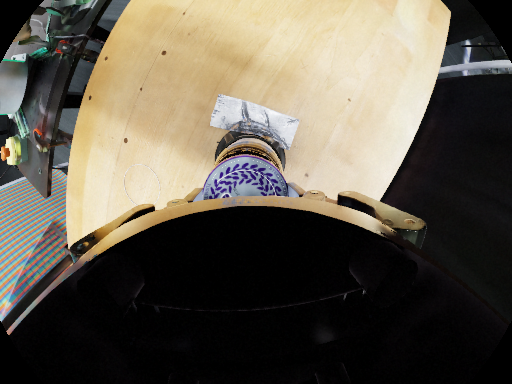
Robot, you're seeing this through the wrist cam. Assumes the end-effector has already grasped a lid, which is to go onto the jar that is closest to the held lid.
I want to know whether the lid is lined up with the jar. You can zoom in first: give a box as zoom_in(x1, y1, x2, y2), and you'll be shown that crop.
zoom_in(180, 110, 330, 260)
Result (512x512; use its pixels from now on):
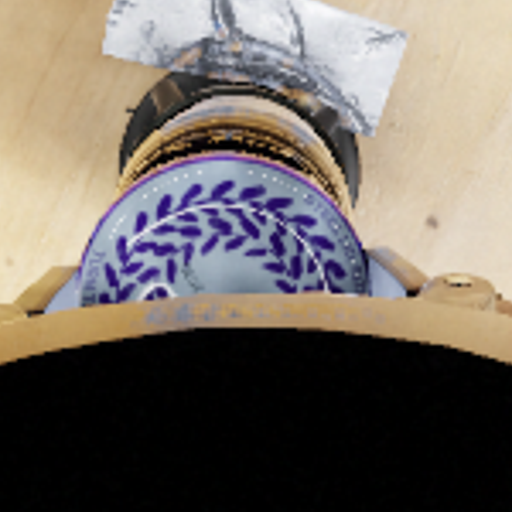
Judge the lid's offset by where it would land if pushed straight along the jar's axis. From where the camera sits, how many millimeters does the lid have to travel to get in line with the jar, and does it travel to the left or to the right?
1.6 mm, to the left
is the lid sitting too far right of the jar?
yes
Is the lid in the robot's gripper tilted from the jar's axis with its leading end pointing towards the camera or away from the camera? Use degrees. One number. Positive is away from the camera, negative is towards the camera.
+10
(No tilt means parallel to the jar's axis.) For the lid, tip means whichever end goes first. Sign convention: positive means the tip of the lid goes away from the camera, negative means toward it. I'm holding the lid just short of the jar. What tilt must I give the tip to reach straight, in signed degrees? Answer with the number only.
-10
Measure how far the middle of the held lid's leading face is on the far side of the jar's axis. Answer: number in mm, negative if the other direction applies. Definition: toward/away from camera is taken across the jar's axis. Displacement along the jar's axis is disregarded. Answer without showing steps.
+4.5
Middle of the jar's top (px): (224, 261)
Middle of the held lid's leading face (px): (223, 302)
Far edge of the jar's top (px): (204, 371)
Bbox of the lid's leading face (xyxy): [77, 152, 369, 439]
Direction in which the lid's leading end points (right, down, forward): [-0.07, -0.16, 0.98]
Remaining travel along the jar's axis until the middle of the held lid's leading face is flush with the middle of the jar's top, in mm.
Unclear at this size: roughly 10 to 27 mm. A closer look would help.
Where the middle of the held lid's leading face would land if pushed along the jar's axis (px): (227, 280)
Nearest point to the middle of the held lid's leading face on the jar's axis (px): (220, 282)
